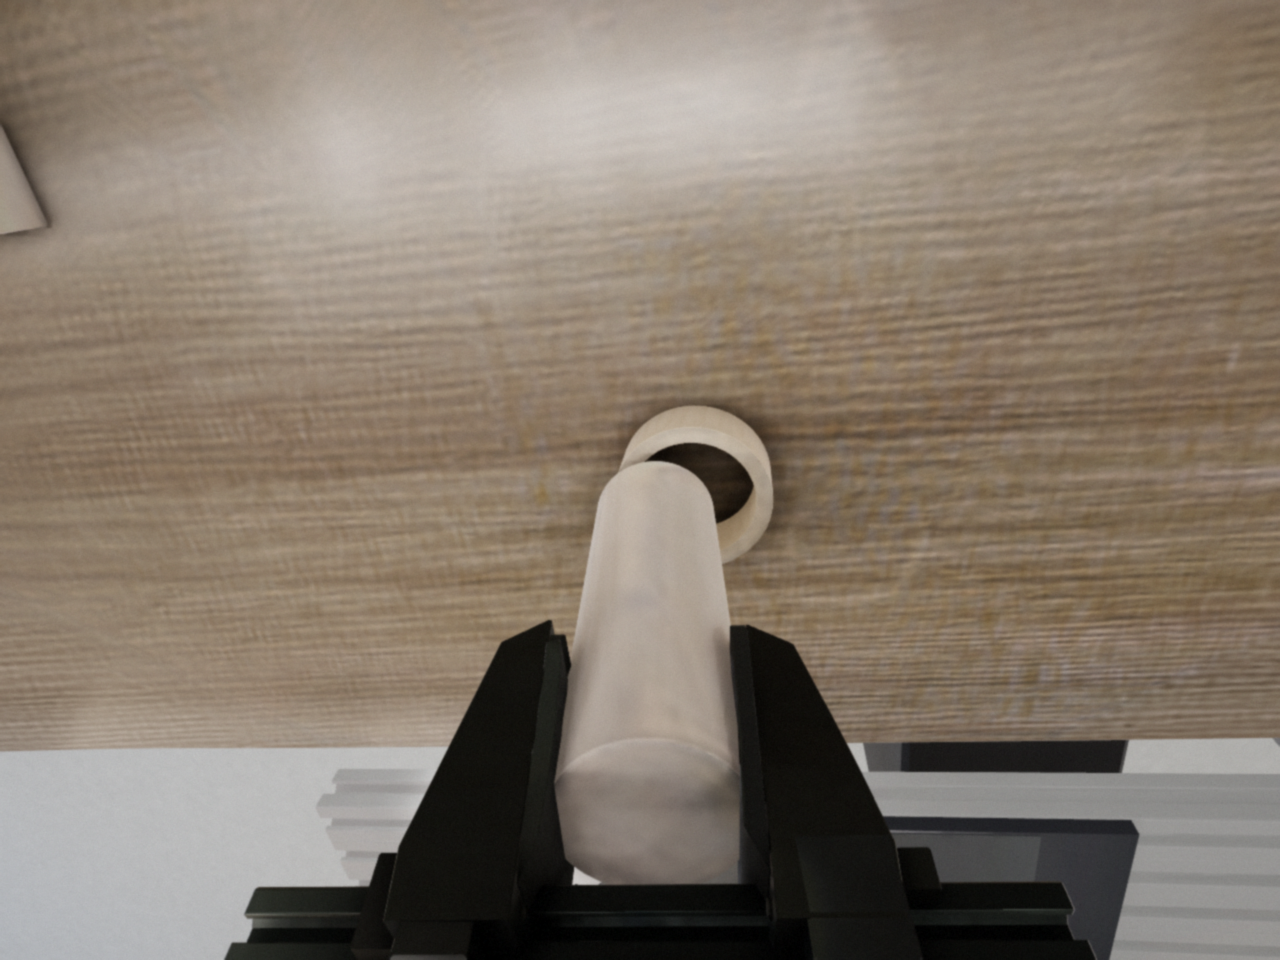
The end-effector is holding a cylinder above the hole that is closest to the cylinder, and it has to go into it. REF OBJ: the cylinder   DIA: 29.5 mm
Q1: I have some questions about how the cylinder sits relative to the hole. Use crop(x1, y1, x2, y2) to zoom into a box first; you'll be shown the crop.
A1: crop(400, 300, 1030, 930)
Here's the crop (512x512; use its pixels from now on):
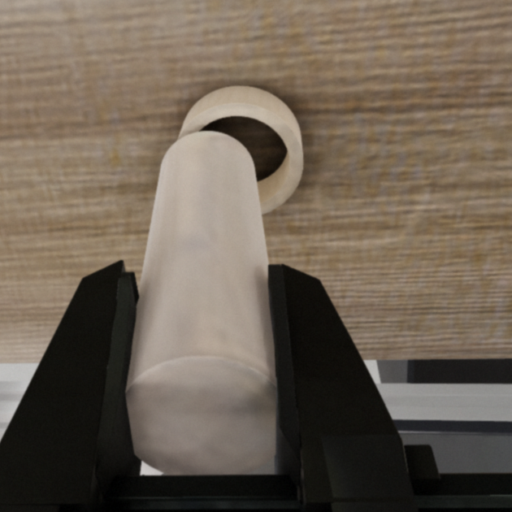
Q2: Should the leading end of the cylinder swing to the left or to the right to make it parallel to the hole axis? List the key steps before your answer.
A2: Leading end at (207, 173)
50 mm back along its center line: (206, 271)
If it were straight, that would be at (185, 274)
The difference has a component of 19.5 px to the right
At about 4.25 px/mm, that's 19.5 / 4.25 = 4.6 mm
Its back end leans asin(4.6 / 50) = 5° that way, so its leading end points to the left
=> right
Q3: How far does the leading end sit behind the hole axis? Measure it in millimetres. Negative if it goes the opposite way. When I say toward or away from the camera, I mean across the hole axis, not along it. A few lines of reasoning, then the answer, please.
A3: Leading end at (207, 173), hole at (237, 163)
Gap along the axis ≈ 5.1 mm
Pushed straight in, it lands at (209, 166)
Its miss has a component of 7.3 px away from the viewer
Scale that way ≈ 2.77 px/mm
Offset = 7.3 / 2.77 = 2.6 mm
=> 2.6
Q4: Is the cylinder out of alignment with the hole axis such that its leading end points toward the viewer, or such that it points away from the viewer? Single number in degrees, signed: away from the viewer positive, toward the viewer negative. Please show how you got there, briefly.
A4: Leading end at (207, 173)
50 mm back along its center line: (206, 271)
If it were straight, that would be at (185, 274)
The difference has a component of 6.1 px toward the viewer
At about 3.38 px/mm, that's 6.1 / 3.38 = 1.8 mm
Its back end leans asin(1.8 / 50) = 2° that way, so its leading end points away from the viewer
=> 2
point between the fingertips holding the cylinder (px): (205, 304)
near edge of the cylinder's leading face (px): (214, 130)
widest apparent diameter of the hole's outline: 102 px
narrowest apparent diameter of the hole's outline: 90 px
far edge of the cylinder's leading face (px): (201, 213)
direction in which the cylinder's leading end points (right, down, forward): [0.03, -0.42, 0.91]
